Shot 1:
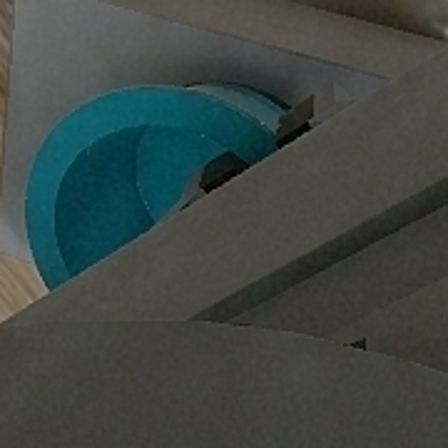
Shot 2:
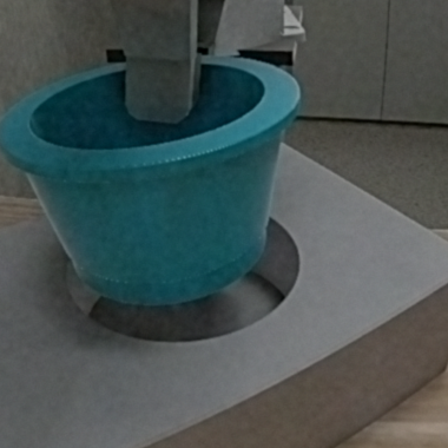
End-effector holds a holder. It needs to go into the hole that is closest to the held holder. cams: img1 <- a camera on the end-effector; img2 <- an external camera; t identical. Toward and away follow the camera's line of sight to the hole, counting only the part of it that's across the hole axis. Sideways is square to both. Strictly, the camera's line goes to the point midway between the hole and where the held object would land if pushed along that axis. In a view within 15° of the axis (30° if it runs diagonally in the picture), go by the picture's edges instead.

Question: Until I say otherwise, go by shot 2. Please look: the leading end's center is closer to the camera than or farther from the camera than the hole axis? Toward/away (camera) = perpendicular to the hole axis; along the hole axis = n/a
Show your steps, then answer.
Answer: Shot 2: leading end at [168, 241], hole at [182, 258]
Shot 1: leading end at [221, 177], hole at [225, 189]
Let g be the gap along the axis, d the offset away from shot 2's camera, and s the offset to the right in shot 2
s ≈ -3.3 mm
In shot 2 it looks 5.1 mm out along the axis: 0.8 g + 0.6 d + 0.01 s = 5.1
In shot 1 it looks -2.3 mm out along the axis: 0.51 g - 0.85 d + 0.12 s = -2.3
Solving: g = 3.3 mm, d = 4.2 mm
Final answer: farther
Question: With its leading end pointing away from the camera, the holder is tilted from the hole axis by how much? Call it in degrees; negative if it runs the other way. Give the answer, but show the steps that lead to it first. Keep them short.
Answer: If it were straight, the holder would be seen about 55° from end-on
It's seen about 56° from end-on
Its rear end leans 56 - 55 = 1° farther from the camera, so its leading end points closer to the camera
Final answer: -1
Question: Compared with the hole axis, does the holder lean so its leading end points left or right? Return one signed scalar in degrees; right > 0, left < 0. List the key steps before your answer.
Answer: Leading end at [168, 241]
30 mm back along its center line: [152, 144]
If it were straight, that would be at [158, 144]
The difference has a component of 6.5 px left
At about 3.93 px/mm, that's 6.5 / 3.93 = 1.7 mm
Its rear end leans asin(1.7 / 30) = 3° that way, so its leading end points right
Final answer: 3
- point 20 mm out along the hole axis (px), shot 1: [205, 222]
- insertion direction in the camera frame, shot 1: [0.31, -0.38, 0.87]
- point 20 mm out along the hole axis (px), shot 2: [176, 196]
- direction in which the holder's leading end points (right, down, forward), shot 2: [0.09, 0.90, 0.43]
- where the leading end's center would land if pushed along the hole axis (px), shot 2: [169, 250]
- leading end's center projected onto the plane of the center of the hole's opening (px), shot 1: [224, 172]
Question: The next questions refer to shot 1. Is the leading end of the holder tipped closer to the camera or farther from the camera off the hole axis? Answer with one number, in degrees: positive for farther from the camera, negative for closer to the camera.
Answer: 2
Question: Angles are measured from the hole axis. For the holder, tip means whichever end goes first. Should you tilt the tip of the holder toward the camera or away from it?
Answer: toward
